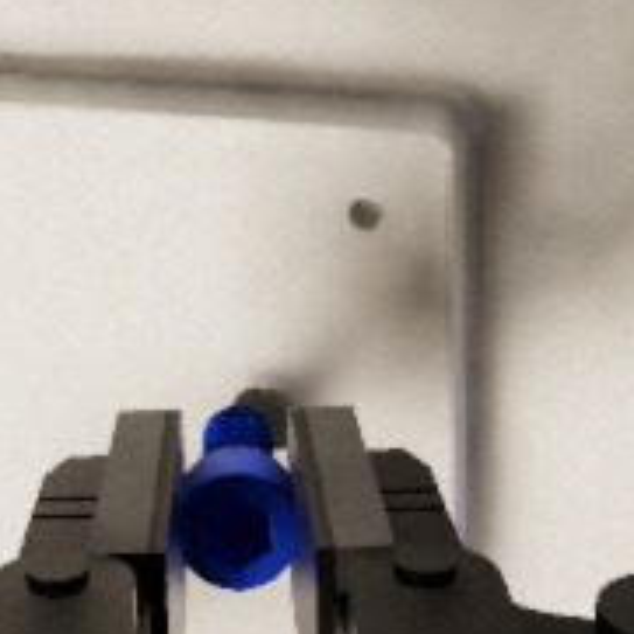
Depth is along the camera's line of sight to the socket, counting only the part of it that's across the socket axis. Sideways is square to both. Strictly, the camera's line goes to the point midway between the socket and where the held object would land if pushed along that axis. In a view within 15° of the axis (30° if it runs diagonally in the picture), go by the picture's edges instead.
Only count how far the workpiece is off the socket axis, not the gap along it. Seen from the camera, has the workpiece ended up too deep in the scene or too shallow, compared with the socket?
Too deep
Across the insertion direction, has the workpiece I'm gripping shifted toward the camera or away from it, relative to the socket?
It has shifted away from the camera.
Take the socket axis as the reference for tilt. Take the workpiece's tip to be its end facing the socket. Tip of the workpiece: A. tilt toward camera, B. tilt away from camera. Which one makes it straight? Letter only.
A
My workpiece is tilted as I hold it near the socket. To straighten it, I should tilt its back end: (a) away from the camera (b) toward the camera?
a
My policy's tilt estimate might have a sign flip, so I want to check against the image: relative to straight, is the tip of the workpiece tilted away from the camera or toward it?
The tip is tilted away from the camera.
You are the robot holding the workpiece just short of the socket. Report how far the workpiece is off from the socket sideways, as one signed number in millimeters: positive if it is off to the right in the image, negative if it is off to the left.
-2.0 mm
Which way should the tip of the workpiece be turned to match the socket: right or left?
Right
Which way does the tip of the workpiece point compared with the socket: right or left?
Left
